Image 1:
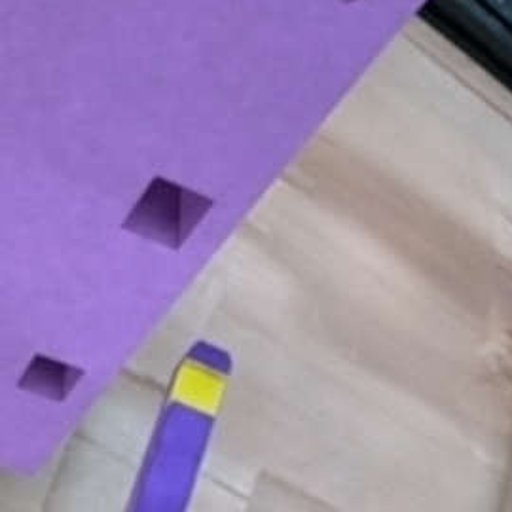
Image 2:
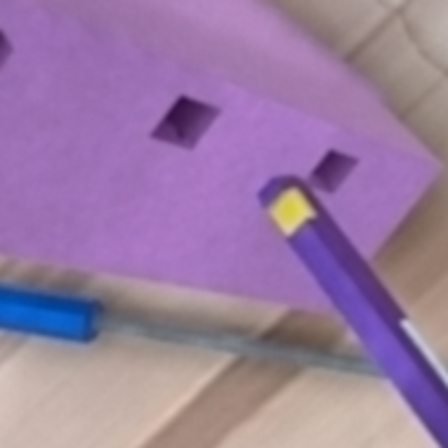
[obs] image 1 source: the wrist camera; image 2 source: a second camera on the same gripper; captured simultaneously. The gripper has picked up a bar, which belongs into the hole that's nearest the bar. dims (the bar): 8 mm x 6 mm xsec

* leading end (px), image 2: (274, 182)
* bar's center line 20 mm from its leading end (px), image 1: (162, 487)
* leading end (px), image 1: (206, 354)
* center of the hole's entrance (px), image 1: (166, 214)
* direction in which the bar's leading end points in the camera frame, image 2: [-0.61, -0.73, 0.31]
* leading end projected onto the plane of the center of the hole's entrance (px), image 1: (208, 220)
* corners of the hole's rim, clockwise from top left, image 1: (155, 174), (216, 200), (177, 251), (119, 227)
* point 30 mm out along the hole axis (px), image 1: (157, 367)
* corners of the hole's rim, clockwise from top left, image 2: (180, 93), (223, 109), (191, 150), (147, 136)

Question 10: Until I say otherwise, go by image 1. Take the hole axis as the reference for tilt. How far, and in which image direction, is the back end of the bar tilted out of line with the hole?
15° to the left
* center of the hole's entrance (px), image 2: (186, 122)
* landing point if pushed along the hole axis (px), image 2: (198, 95)
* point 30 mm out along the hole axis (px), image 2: (270, 222)
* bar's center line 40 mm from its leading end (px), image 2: (411, 364)

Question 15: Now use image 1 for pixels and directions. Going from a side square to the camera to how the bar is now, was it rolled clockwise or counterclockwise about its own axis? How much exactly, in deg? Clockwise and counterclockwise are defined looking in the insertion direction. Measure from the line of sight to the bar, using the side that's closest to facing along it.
clockwise, 10°

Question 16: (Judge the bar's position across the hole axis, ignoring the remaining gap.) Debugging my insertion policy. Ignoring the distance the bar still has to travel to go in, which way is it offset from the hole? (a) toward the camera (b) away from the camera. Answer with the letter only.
b

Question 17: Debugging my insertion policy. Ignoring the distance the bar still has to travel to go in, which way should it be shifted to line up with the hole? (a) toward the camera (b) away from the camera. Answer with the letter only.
a

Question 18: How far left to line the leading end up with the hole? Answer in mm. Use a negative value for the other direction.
6.4

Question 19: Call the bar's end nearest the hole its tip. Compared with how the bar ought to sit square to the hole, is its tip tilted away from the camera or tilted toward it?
Toward it

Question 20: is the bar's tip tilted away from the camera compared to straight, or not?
no
